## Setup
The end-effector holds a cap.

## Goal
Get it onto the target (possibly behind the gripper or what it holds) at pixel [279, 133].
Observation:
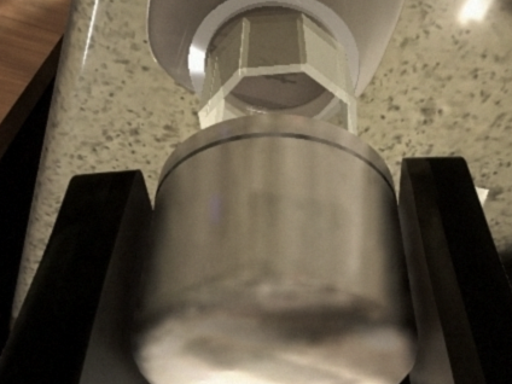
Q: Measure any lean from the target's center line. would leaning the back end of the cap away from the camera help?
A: no
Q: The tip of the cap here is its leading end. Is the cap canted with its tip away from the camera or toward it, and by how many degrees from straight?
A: Tip toward the camera, 9°
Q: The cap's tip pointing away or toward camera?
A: toward
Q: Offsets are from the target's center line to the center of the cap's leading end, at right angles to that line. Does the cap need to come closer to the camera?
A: No.
